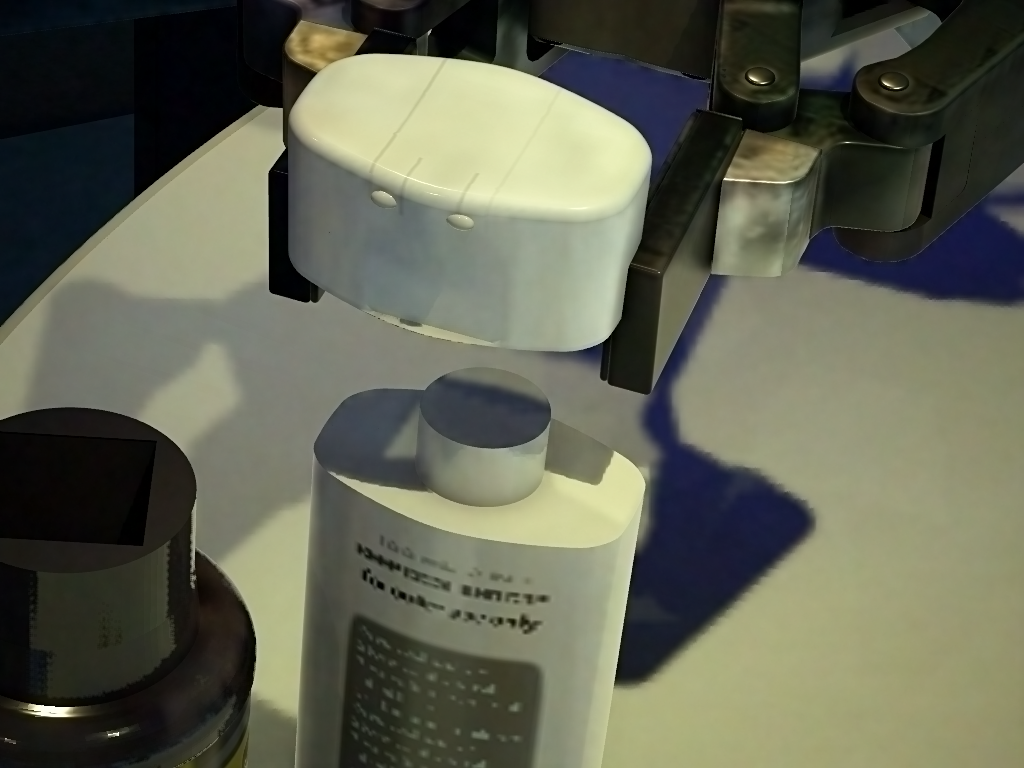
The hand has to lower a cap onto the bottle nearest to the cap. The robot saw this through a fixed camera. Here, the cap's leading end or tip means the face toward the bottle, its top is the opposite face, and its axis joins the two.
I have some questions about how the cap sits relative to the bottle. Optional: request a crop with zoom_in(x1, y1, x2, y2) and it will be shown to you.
zoom_in(210, 80, 710, 580)
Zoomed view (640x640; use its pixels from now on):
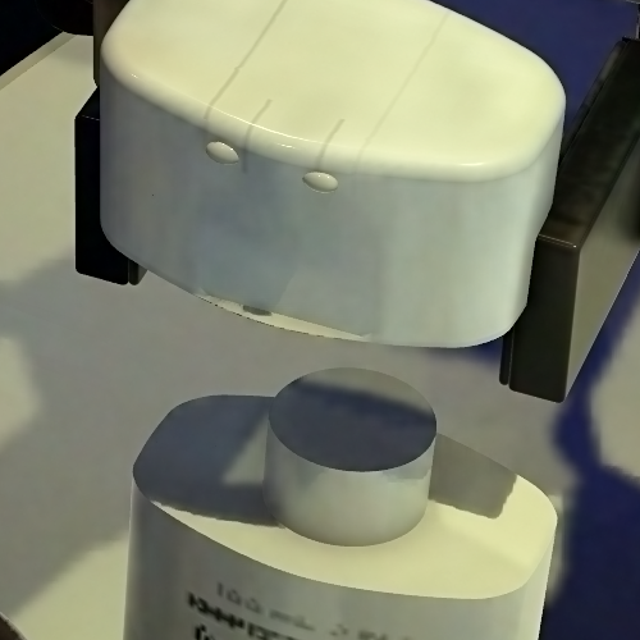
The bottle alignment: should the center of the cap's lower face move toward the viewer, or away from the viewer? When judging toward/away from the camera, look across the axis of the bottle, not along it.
toward
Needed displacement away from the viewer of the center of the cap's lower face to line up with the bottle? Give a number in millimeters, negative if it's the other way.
-2.6
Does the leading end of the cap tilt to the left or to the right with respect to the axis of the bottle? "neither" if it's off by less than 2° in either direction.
neither
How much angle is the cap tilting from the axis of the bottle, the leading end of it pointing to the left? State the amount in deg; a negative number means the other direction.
-1
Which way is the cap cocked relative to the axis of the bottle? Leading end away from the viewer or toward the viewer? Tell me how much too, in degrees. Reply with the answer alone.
away, 3°
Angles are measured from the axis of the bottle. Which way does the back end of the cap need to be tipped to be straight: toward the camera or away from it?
The back end needs to be tipped away from the camera.
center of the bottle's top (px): x=352, y=418
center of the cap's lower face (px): x=322, y=240
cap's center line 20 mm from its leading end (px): x=331, y=86
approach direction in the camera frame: [-0.09, 0.78, 0.62]
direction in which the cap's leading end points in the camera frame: [-0.06, 0.75, 0.66]
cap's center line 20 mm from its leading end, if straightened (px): x=337, y=80
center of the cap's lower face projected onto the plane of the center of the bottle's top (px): x=307, y=398
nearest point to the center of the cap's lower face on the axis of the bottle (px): x=369, y=259
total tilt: 4°
